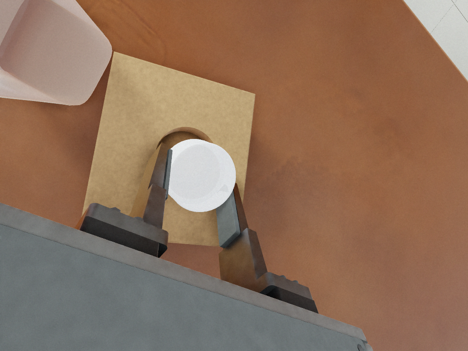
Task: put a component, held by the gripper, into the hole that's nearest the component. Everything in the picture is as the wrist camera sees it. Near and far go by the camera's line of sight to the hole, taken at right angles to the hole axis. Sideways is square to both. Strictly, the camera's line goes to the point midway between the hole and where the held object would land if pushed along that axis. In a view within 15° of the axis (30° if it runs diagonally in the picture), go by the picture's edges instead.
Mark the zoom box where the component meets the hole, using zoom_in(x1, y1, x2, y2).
zoom_in(100, 80, 280, 260)
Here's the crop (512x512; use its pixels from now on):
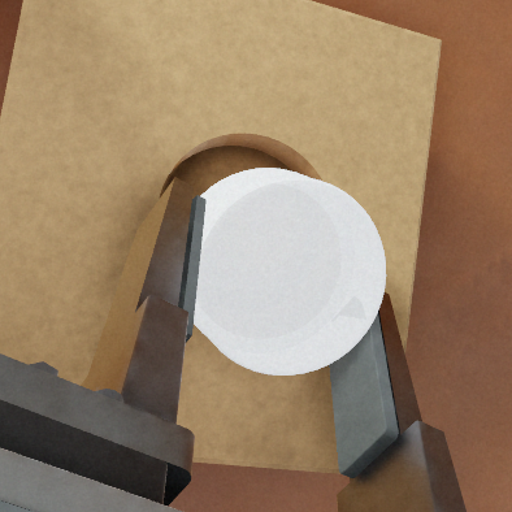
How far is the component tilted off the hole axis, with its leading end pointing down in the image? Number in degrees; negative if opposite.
-14
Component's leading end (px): [267, 262]
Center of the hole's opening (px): [249, 222]
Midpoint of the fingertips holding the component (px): [269, 267]
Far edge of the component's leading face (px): [348, 223]
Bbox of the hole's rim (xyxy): [157, 133, 335, 312]
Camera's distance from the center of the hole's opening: 18.9 cm
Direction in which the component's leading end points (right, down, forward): [-0.40, -0.18, 0.90]
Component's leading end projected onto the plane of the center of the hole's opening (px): [255, 266]
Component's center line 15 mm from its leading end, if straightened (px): [286, 254]
